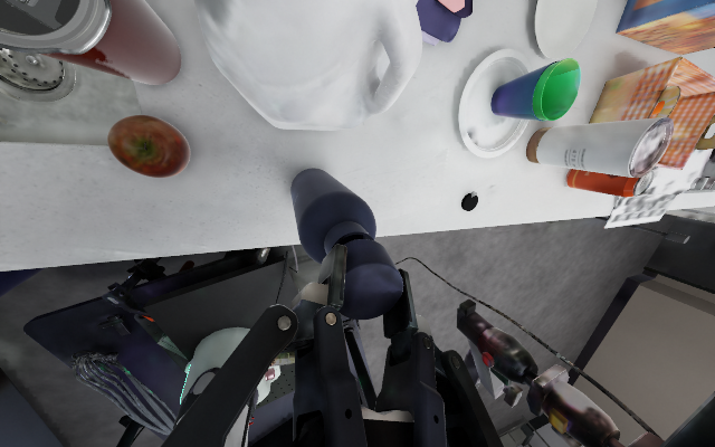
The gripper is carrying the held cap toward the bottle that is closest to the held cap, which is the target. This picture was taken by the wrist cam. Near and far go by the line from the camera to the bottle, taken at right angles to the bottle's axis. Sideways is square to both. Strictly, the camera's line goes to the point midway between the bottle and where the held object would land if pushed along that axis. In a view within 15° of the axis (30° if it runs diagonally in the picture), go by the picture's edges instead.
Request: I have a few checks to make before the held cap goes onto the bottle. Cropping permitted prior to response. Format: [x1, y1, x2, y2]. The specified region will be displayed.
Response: [290, 210, 410, 330]
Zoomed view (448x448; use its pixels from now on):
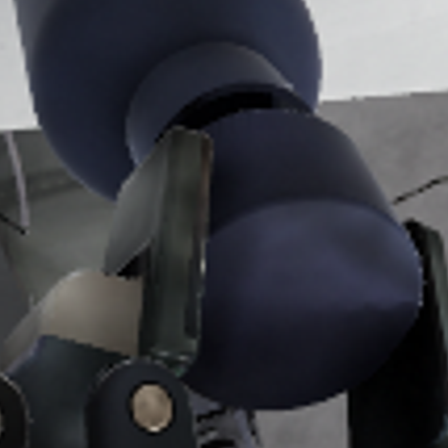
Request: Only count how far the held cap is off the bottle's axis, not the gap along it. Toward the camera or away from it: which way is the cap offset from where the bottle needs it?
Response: Away
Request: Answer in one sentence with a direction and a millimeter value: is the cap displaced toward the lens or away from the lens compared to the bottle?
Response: It is displaced 2 mm away from the lens.
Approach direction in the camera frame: [-0.32, -0.36, 0.88]
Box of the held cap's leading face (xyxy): [143, 105, 371, 299]
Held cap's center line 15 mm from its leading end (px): (276, 260)
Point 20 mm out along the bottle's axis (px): (273, 223)
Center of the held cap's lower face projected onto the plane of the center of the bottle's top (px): (239, 174)
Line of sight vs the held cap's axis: 37 degrees
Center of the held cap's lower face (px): (259, 208)
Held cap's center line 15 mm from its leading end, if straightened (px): (289, 255)
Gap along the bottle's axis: 12 mm
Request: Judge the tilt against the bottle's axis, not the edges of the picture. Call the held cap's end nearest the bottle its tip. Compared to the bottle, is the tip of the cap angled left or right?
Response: Right.
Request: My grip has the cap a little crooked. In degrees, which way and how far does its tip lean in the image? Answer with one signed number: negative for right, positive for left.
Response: -9°
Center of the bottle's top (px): (238, 167)
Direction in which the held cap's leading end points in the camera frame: [-0.18, -0.41, 0.90]
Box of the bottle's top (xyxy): [147, 81, 323, 246]
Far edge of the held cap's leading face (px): (306, 283)
